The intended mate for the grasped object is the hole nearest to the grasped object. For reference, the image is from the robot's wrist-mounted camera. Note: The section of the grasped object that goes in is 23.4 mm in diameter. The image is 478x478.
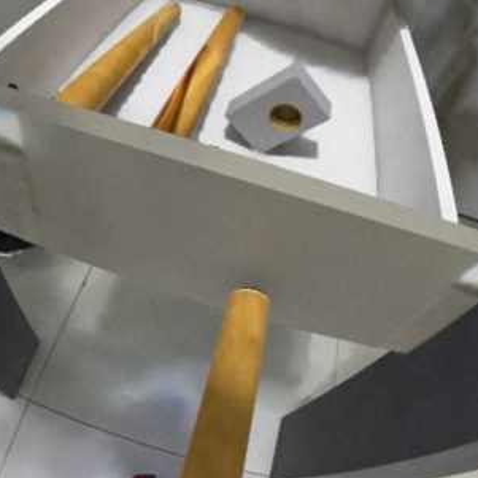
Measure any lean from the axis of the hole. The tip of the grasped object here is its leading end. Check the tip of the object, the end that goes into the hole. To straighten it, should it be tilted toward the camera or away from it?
Toward the camera
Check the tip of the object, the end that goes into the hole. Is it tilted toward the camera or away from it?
Away from it
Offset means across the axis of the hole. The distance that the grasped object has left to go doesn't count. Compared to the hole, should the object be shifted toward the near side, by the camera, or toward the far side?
Toward the near side, 12.7 mm.
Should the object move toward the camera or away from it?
toward
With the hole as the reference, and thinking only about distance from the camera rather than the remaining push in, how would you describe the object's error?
Further from the camera than the target
